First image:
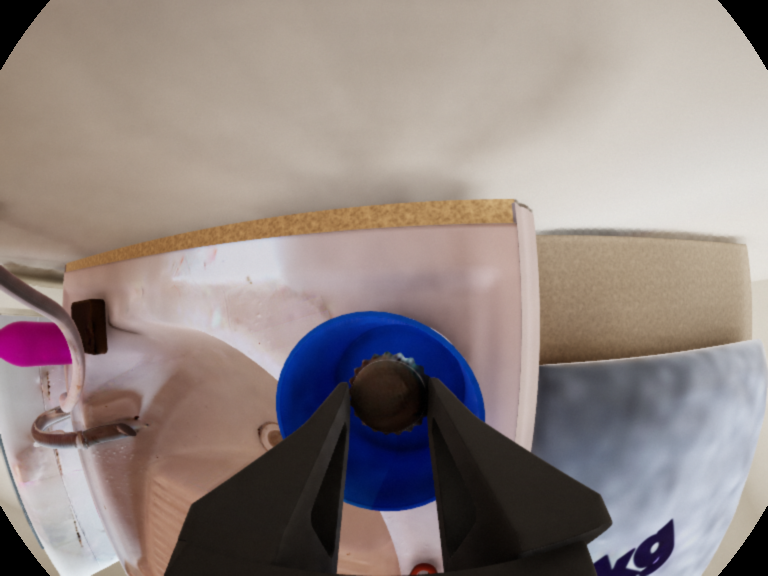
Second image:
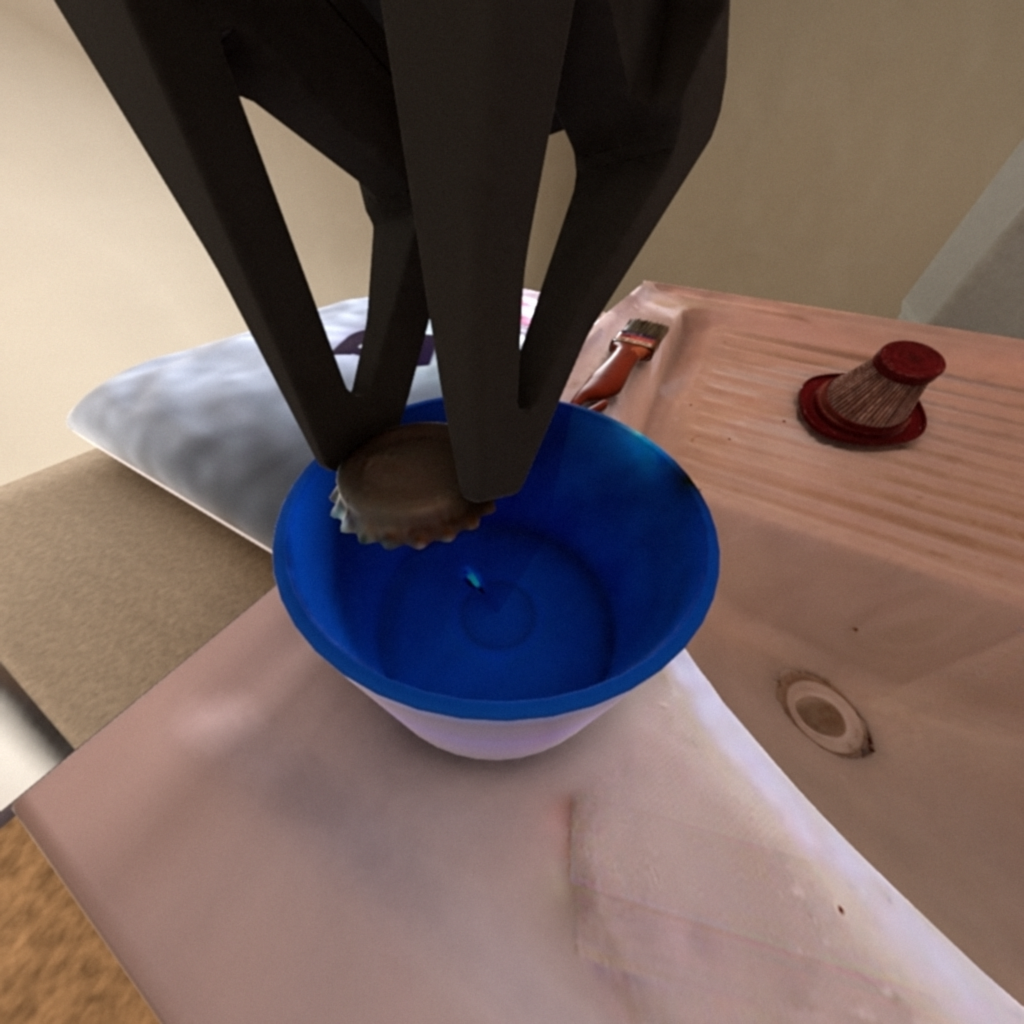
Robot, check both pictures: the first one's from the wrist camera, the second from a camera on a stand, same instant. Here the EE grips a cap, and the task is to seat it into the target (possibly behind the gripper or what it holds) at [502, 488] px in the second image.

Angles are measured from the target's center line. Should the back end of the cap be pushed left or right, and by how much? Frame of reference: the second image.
Right, 2.9°

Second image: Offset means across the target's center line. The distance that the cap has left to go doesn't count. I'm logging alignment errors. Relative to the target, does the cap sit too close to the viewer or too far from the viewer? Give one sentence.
It sits too close to the viewer.

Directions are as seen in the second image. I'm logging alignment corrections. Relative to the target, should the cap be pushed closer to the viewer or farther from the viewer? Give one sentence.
It should be pushed farther from the viewer.

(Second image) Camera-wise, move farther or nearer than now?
Farther

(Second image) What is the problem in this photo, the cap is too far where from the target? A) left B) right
A
